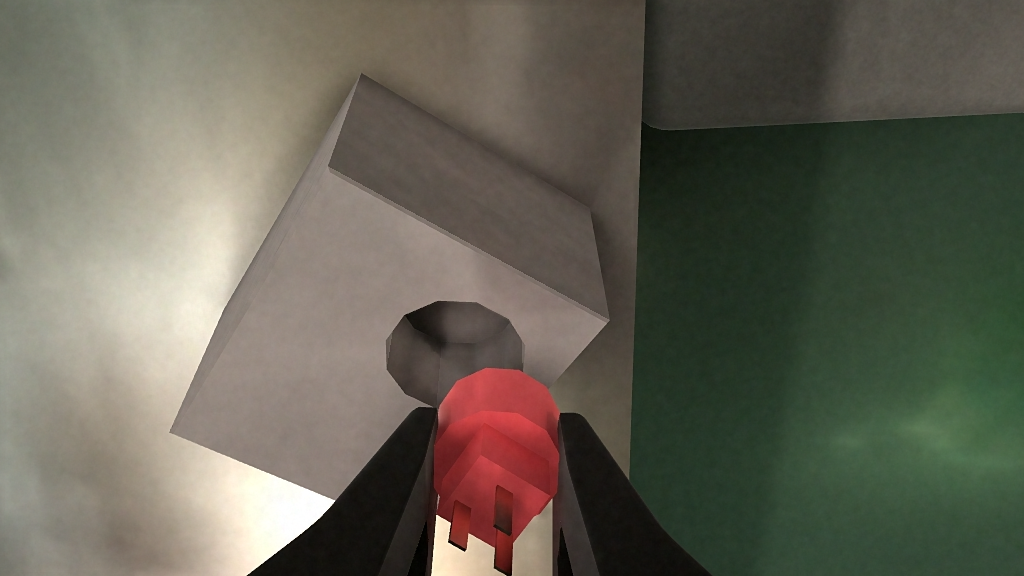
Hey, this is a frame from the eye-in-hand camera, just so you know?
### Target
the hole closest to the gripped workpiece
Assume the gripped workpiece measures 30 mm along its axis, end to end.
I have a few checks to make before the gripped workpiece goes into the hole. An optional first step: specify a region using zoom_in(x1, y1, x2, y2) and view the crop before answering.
zoom_in(270, 146, 700, 576)
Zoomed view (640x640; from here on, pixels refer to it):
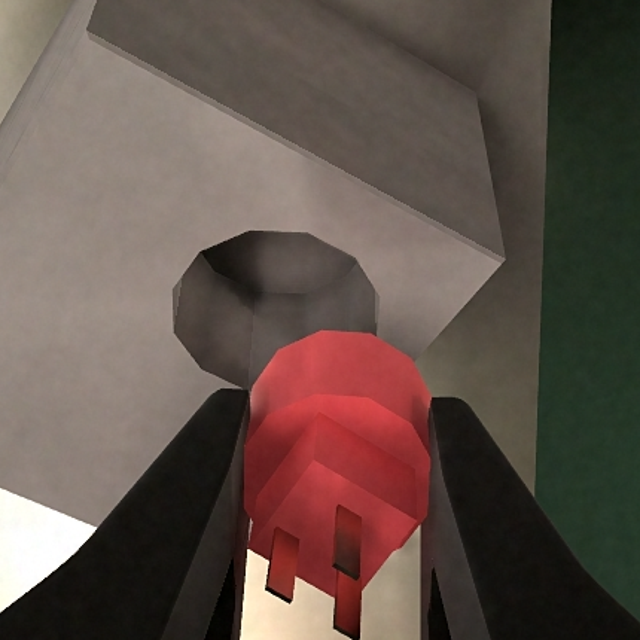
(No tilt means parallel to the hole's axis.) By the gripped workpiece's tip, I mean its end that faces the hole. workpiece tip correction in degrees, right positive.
-3
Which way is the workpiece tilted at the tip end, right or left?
Right
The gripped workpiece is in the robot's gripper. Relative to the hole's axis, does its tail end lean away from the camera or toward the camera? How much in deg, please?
15 deg toward
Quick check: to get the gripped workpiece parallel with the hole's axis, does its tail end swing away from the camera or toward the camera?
Away
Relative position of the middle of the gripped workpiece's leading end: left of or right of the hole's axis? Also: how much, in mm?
6.8 mm right
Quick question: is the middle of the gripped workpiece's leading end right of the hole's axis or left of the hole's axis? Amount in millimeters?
6.8 mm right
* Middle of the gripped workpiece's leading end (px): [341, 408]
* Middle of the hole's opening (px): [275, 315]
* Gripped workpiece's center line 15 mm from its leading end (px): [335, 491]
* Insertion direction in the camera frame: [-0.01, -0.56, 0.83]
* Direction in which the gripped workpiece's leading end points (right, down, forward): [0.02, -0.33, 0.95]
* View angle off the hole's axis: 39 deg
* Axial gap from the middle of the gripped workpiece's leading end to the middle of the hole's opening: 13.6 mm
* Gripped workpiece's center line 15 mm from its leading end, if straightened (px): [342, 528]
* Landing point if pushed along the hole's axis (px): [341, 318]
